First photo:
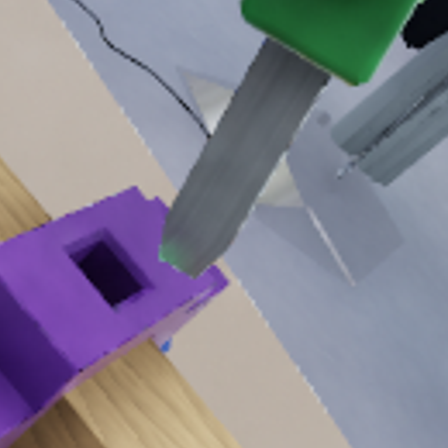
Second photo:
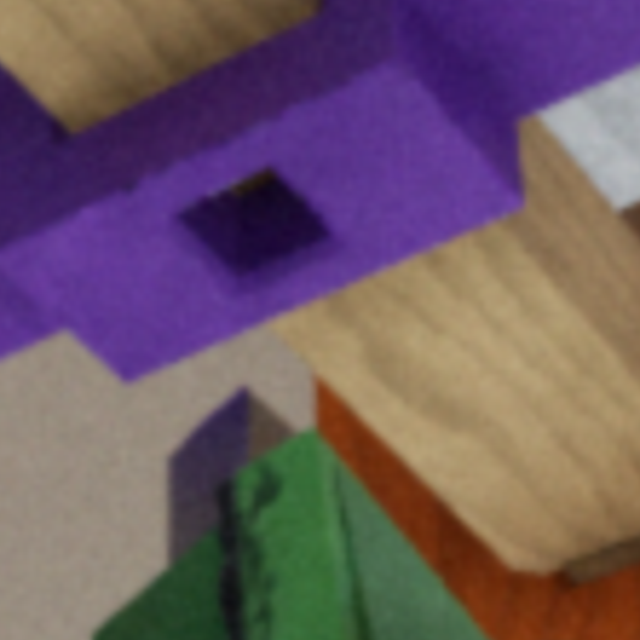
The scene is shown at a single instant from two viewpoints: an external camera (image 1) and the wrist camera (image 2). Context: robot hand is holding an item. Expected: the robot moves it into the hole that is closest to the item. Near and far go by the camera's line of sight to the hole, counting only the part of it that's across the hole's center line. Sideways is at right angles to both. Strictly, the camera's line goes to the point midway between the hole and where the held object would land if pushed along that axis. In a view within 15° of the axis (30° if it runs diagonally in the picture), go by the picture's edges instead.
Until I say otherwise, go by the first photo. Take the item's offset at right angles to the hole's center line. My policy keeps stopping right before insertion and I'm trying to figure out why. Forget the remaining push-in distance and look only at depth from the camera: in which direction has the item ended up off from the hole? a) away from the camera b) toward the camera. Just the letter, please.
b

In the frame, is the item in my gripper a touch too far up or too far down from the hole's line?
down

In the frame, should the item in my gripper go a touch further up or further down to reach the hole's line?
up

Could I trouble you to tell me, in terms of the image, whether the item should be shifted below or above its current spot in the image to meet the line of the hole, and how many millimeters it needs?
Above, 5.6 mm

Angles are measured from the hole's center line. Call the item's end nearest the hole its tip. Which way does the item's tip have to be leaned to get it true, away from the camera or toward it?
Away

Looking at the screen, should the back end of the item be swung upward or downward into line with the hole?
downward

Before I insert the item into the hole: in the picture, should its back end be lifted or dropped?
Dropped
